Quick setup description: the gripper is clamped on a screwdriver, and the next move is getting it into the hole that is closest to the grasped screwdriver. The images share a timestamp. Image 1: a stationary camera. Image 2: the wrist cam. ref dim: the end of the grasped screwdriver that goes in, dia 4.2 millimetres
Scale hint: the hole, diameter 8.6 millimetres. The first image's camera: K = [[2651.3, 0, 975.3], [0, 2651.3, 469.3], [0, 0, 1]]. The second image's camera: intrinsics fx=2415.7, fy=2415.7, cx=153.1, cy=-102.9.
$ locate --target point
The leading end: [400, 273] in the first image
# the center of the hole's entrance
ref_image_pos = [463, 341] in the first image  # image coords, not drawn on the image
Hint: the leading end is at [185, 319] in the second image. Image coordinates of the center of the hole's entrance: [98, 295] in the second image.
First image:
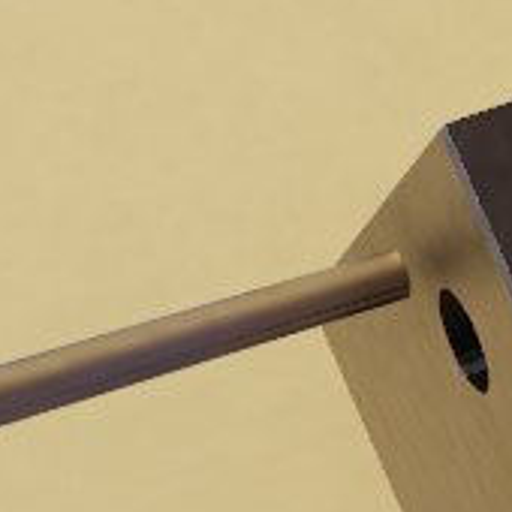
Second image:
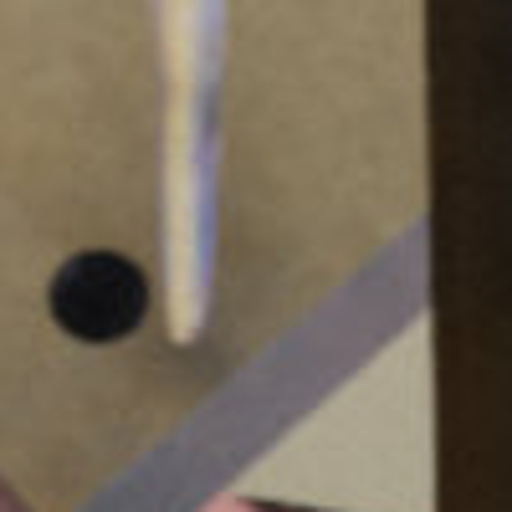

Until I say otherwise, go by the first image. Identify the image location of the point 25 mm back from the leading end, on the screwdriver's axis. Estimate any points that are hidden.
[83, 370]

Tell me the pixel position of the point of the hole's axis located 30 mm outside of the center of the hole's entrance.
[84, 487]

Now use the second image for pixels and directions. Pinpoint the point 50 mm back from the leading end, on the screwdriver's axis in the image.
[188, 67]

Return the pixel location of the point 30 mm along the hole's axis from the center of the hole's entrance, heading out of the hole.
[93, 129]

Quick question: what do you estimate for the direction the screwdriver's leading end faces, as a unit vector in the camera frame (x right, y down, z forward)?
[0.01, 0.48, 0.88]

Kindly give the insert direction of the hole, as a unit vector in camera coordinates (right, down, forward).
[-0.01, 0.55, 0.83]

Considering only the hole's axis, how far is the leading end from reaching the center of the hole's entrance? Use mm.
1.5 mm

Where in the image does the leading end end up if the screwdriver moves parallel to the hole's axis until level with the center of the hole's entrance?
[185, 327]

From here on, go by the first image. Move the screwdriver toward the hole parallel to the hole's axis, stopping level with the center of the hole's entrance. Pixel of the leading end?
[418, 266]

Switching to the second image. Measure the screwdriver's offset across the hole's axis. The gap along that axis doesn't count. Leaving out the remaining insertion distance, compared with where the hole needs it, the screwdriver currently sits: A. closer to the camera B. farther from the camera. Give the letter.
A

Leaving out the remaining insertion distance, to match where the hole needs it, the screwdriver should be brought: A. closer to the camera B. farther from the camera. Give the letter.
B

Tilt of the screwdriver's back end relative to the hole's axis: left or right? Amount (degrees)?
Left, 1 deg

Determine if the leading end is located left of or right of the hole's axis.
Right

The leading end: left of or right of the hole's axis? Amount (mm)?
Right, 7.3 mm

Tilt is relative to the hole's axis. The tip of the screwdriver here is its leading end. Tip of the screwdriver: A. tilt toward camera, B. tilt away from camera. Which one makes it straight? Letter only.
A

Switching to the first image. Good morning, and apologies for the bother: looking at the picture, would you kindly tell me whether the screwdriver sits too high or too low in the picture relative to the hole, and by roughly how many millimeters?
Too high, by 6.6 mm

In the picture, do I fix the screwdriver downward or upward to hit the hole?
Fix it downward in the picture.
